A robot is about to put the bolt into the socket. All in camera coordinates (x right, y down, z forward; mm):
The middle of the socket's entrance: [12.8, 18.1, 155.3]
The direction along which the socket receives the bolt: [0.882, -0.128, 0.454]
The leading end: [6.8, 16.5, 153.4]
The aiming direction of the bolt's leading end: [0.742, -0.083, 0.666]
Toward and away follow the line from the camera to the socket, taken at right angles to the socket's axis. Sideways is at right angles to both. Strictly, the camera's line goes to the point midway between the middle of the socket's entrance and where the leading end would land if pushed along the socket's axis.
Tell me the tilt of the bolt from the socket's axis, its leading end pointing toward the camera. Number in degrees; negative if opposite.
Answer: -15

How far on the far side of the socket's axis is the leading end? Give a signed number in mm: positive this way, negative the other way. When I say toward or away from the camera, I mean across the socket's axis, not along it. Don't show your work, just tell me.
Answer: 0.5

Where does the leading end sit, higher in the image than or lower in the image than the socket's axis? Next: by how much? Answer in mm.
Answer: 2.6 mm higher
